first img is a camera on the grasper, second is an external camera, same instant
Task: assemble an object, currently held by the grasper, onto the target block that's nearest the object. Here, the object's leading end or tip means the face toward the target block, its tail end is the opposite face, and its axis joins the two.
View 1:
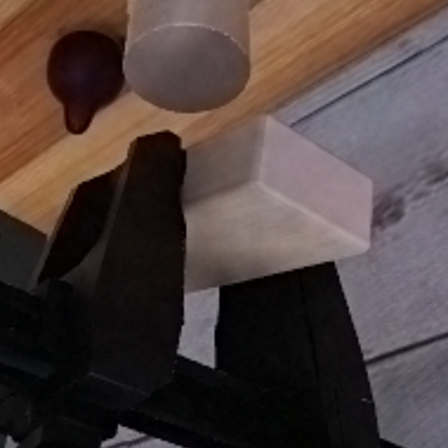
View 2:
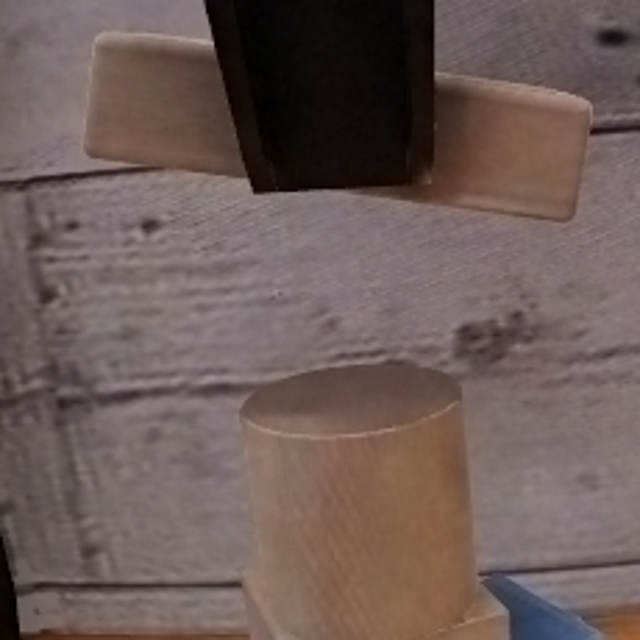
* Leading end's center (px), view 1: (213, 184)
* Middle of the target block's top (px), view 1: (186, 72)
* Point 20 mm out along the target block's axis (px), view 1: (183, 138)
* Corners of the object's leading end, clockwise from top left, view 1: (78, 192), (266, 106), (377, 176), (176, 239)
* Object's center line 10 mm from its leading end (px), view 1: (205, 229)
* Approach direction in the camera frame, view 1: [0.04, -0.70, 0.71]
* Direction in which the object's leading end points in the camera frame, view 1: [0.18, -0.81, 0.56]
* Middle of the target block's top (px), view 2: (350, 395)
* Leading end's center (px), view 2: (330, 177)
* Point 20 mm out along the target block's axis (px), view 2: (334, 245)
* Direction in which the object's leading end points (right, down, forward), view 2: [-0.14, 0.98, 0.15]
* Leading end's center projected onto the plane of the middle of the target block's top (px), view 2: (350, 374)
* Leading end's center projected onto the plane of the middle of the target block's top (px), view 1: (215, 89)
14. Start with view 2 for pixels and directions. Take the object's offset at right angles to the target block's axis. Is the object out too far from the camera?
Yes
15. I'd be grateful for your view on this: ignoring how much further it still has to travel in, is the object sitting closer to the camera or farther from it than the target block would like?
farther
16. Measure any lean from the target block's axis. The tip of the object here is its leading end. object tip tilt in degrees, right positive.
-13
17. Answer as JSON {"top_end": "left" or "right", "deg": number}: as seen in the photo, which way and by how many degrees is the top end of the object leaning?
{"top_end": "right", "deg": 13}
